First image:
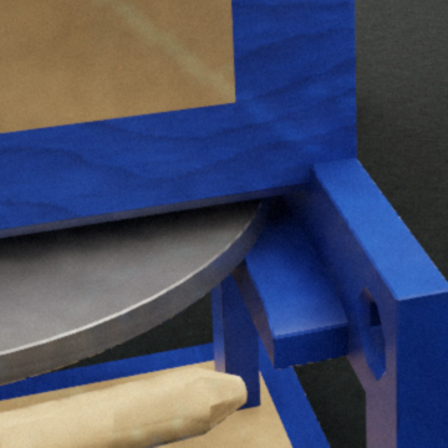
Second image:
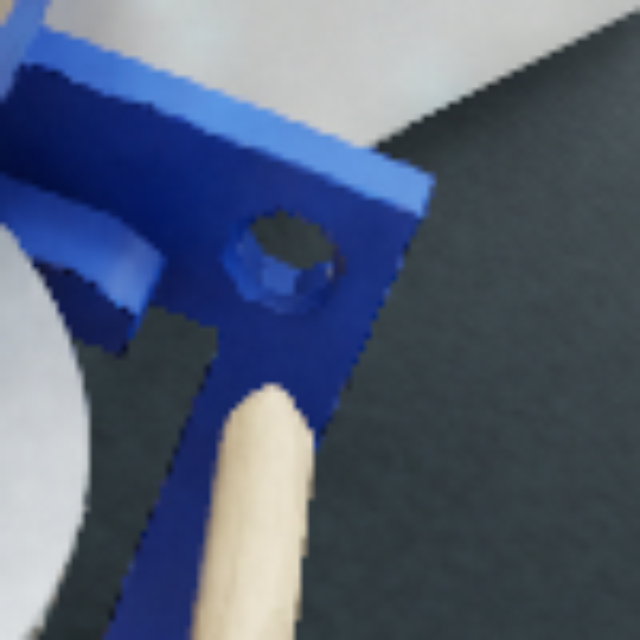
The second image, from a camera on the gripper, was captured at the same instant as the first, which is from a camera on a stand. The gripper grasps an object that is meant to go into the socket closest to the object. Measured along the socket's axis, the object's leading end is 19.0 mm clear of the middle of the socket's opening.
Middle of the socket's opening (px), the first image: (372, 333)
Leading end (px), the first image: (243, 390)
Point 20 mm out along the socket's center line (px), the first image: (228, 362)
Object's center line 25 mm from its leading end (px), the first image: (52, 437)
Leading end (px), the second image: (271, 400)
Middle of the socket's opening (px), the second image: (284, 261)
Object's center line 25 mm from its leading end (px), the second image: (249, 574)
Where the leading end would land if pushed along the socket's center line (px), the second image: (312, 290)
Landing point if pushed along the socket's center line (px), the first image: (380, 361)
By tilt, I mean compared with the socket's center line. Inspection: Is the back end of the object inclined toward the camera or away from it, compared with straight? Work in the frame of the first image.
The back end is inclined 8° toward the camera.
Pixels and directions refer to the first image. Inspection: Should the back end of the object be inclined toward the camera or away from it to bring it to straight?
The back end should be inclined 8° away from the camera.
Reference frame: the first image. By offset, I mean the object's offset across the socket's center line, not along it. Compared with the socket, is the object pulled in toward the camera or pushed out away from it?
Pulled in
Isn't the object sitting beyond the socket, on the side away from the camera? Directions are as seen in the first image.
No
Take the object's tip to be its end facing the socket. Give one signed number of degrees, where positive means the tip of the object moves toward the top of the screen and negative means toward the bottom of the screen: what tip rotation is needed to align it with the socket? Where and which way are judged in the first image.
-2
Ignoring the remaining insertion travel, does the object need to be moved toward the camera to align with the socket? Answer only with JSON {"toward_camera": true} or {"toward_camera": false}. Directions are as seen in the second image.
{"toward_camera": true}
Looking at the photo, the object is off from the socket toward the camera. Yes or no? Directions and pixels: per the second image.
No
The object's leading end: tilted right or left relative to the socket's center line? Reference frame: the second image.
Left
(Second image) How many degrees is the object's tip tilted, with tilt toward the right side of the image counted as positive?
-8°
